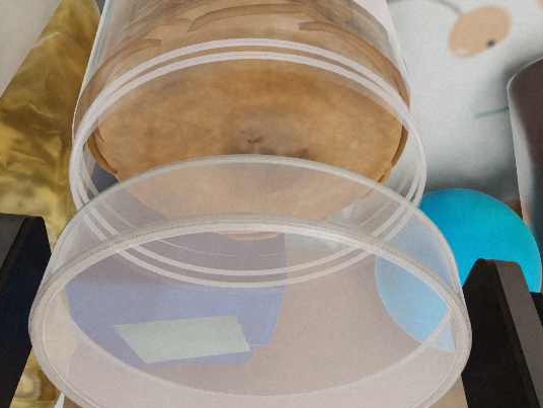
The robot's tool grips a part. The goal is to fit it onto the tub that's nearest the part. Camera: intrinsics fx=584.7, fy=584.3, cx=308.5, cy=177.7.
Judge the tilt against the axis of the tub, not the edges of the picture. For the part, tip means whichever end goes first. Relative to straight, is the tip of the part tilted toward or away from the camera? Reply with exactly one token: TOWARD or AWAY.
AWAY

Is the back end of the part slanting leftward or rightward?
It slants leftward.

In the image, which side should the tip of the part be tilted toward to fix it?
Left

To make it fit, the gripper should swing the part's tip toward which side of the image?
Left

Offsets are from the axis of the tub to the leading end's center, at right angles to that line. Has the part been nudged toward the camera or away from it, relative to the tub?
Away from it

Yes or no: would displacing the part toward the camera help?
Yes

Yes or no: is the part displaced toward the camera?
No
